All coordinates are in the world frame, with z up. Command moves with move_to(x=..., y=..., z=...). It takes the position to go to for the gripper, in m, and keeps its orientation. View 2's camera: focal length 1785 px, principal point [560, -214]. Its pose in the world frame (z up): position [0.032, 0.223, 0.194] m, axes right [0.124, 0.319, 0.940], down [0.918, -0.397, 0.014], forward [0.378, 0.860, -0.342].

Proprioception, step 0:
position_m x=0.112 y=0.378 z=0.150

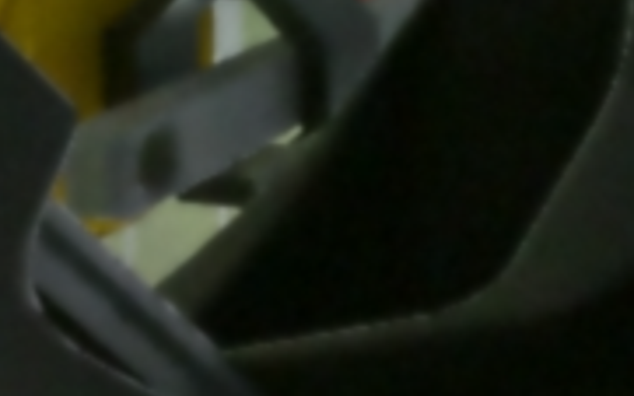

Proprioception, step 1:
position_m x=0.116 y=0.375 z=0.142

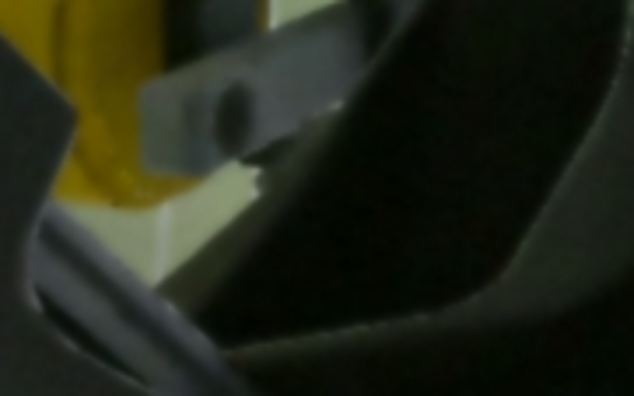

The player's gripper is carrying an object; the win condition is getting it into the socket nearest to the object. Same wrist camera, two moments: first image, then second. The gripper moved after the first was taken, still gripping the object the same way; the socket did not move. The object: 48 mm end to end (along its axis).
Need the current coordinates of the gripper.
x=0.116 y=0.375 z=0.142
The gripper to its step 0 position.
move_to(x=0.112, y=0.378, z=0.150)
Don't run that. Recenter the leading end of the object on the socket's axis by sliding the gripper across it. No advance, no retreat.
move_to(x=0.109, y=0.376, z=0.142)
